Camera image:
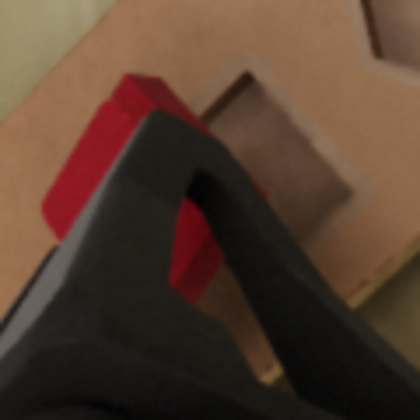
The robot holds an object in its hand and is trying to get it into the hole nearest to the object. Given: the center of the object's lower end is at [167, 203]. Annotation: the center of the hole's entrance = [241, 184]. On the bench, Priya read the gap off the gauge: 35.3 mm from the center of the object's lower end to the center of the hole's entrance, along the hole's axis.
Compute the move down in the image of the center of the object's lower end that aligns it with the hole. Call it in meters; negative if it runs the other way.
-0.003
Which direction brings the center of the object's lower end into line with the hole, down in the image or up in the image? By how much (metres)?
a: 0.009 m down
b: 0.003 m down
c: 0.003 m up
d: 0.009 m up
c
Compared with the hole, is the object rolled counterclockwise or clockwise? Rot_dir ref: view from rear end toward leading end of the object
counterclockwise
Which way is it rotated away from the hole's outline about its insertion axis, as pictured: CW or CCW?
CCW
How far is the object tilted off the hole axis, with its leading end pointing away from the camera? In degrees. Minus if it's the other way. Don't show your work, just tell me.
-16
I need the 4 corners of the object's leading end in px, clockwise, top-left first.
[161, 76], [271, 195], [173, 337], [79, 210]
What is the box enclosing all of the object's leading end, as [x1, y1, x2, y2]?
[79, 76, 271, 337]
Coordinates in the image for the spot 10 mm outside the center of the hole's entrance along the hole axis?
[222, 184]
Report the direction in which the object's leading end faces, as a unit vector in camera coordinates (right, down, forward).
[0.68, 0.13, 0.72]
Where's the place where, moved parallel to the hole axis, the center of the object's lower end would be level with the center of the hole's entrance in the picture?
[242, 199]
